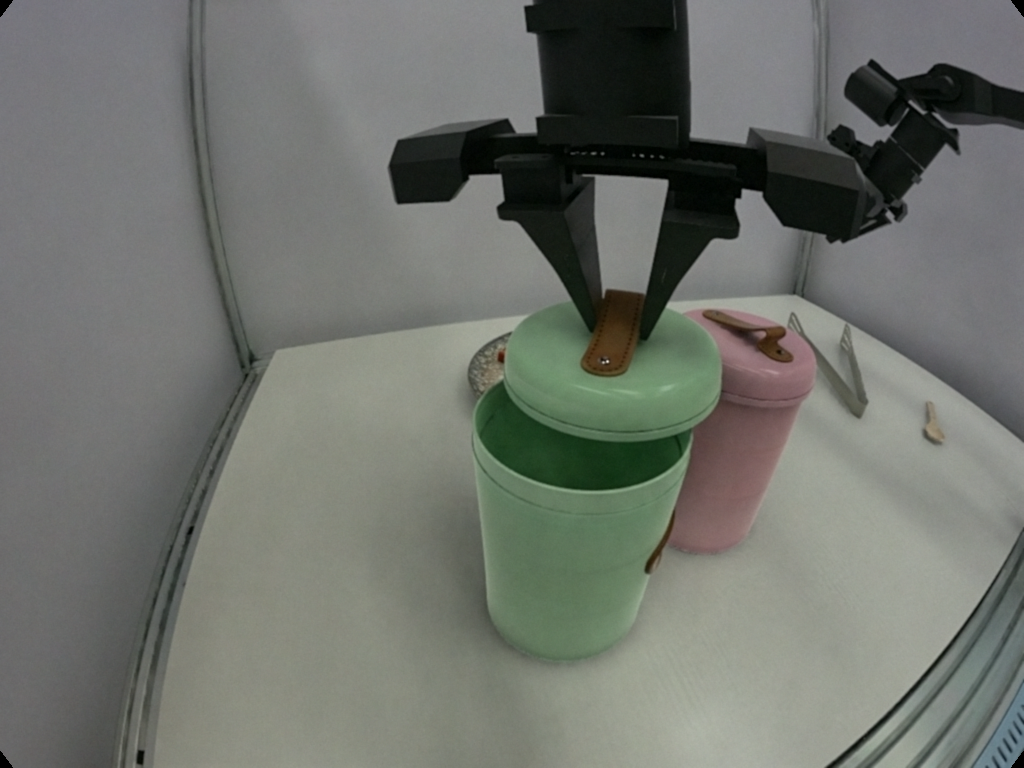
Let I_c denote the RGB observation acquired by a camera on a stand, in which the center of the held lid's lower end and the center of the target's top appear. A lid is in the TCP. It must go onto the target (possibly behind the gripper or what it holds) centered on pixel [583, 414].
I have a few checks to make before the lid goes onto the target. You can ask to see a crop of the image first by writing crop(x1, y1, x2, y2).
crop(310, 190, 770, 650)
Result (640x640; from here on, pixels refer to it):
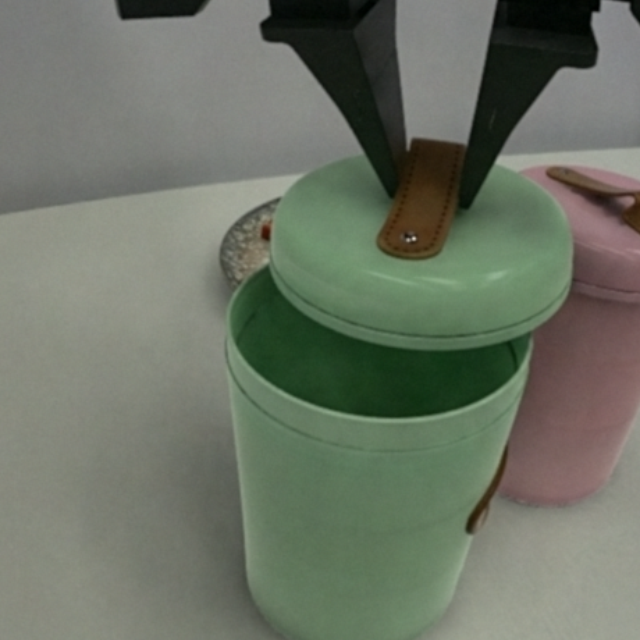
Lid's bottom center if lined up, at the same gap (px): [382, 294]
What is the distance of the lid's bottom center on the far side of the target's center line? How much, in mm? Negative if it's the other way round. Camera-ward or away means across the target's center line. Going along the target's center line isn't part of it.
31.1
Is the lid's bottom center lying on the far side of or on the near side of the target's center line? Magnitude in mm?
Far side, 31.1 mm
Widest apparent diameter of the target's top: 309 px
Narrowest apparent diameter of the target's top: 181 px
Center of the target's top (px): [380, 311]
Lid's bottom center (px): [421, 252]
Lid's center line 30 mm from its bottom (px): [425, 178]
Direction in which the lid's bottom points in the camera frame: [0.06, 0.84, 0.54]
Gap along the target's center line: 7.0 mm
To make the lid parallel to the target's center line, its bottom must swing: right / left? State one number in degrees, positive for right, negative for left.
-2
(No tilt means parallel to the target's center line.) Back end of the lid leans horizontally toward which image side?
Left
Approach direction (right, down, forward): [0.02, 0.86, 0.51]
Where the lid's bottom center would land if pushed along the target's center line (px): [419, 269]
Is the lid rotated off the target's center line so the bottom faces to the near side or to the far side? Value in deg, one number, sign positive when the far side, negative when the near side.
2
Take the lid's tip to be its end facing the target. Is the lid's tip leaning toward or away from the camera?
It's leaning away from the camera.
